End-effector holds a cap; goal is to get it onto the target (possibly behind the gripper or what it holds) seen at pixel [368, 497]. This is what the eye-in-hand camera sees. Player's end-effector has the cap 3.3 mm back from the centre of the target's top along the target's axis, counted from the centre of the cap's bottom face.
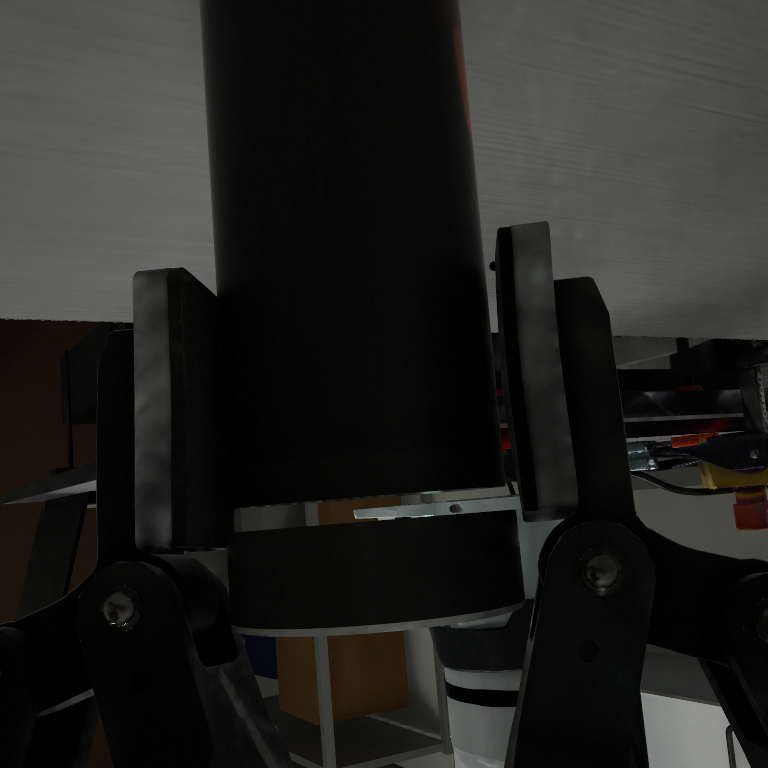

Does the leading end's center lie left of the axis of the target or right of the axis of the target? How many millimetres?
Right, 0.2 mm

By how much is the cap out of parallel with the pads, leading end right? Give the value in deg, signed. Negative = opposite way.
0

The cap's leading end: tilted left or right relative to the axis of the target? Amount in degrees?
0 degrees

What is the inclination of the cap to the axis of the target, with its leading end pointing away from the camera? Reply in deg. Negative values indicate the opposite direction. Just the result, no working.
1

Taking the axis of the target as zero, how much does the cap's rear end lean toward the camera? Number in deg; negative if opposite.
1
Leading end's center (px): [371, 521]
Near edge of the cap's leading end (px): [371, 520]
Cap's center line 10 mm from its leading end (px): [377, 593]
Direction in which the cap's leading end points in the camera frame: [-0.08, -0.99, 0.15]
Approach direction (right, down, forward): [-0.08, -0.99, 0.13]
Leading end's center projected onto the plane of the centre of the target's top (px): [369, 497]
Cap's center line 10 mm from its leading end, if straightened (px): [377, 593]
